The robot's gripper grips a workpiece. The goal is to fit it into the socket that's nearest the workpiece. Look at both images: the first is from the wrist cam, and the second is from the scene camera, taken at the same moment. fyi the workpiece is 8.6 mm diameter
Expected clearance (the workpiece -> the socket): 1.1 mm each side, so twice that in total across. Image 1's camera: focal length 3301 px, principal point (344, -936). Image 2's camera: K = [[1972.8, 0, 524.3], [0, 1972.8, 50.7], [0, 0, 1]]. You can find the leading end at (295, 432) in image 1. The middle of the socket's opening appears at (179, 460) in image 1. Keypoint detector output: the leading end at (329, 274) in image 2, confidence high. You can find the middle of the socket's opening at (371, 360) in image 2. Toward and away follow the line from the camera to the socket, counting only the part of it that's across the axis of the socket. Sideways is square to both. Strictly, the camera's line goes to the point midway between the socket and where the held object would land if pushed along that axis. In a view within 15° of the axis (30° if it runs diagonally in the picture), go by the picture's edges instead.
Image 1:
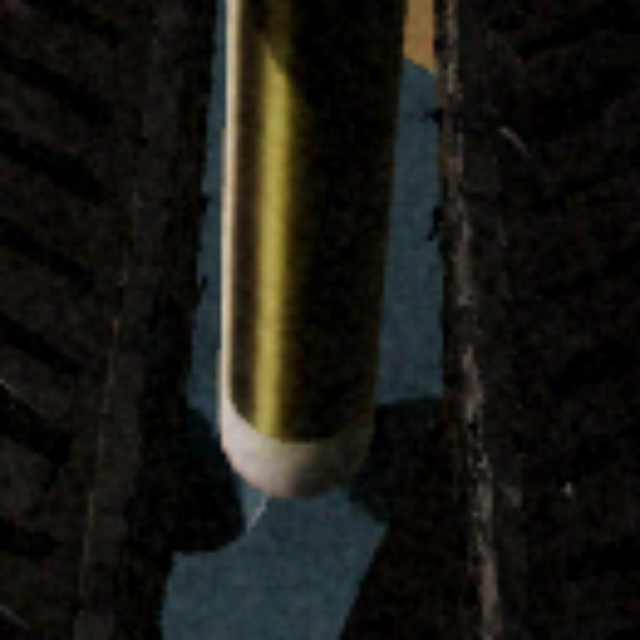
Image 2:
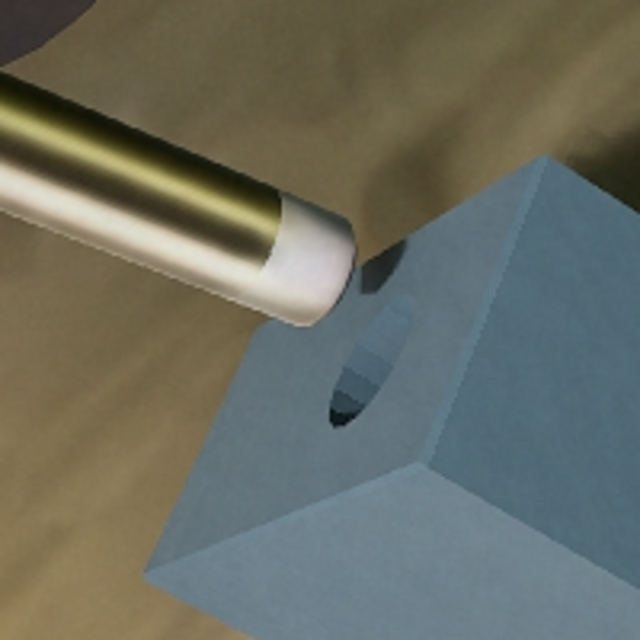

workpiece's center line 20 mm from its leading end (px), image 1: (305, 239)
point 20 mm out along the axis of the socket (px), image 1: (274, 267)
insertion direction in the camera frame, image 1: [-0.28, 0.76, 0.58]
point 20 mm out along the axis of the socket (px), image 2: (132, 219)
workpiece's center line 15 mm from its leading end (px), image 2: (151, 201)
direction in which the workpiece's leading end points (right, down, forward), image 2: [0.78, 0.39, 0.49]
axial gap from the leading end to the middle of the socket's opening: 4.9 mm
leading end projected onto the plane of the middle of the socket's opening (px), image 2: (384, 307)
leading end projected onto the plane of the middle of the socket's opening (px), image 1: (272, 476)
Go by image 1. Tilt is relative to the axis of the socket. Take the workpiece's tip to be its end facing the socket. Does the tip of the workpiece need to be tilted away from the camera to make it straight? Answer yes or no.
no
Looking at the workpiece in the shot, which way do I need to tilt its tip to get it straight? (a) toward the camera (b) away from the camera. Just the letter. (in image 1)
a
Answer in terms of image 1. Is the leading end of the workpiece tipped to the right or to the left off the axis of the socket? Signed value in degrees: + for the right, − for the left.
12.2
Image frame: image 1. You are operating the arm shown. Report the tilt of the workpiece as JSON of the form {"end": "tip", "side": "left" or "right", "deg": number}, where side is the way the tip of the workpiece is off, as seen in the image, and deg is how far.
{"end": "tip", "side": "right", "deg": 12.2}
